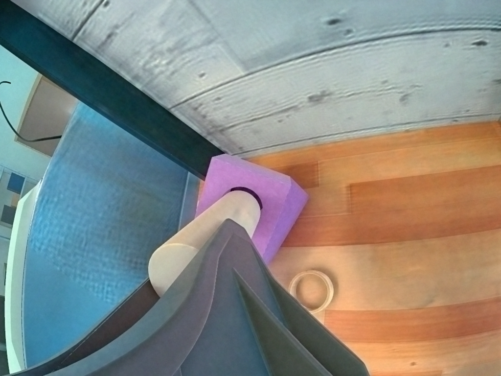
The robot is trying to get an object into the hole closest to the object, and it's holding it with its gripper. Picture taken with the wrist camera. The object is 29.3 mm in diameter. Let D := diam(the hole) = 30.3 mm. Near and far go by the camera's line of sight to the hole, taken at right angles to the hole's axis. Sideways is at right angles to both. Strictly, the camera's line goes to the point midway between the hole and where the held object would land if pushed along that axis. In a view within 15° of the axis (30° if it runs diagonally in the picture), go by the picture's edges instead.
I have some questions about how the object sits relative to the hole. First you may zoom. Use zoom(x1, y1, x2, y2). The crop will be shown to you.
zoom(180, 170, 280, 270)
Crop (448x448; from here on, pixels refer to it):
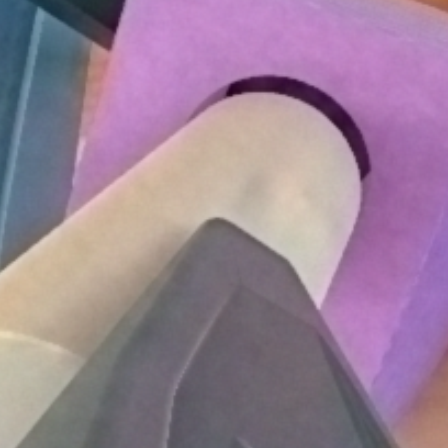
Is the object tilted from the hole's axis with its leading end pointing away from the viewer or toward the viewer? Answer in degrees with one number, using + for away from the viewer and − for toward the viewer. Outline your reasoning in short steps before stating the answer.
If it were straight, the object would be seen about 20° from end-on
It's seen about 20° from end-on
Its tail end leans 20 - 20 = 0°
Answer: 0
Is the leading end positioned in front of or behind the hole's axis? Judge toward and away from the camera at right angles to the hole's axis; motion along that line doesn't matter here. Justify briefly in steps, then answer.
Leading end at (265, 186), hole at (271, 172)
Gap along the axis ≈ 2.0 mm
Pushed straight in, it lands at (267, 182)
Its miss has a component of 10.4 px away from the viewer
Scale that way ≈ 6.15 px/mm
Offset = 10.4 / 6.15 = 1.7 mm
Answer: Behind
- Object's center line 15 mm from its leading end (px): (243, 215)
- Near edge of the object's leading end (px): (314, 106)
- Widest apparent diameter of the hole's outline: 198 px
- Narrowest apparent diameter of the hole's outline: 185 px
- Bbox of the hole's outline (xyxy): [176, 76, 370, 264]
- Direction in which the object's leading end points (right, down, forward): [0.16, -0.18, 0.97]
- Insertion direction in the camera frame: [0.14, -0.20, 0.97]
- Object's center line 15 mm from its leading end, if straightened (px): (245, 218)
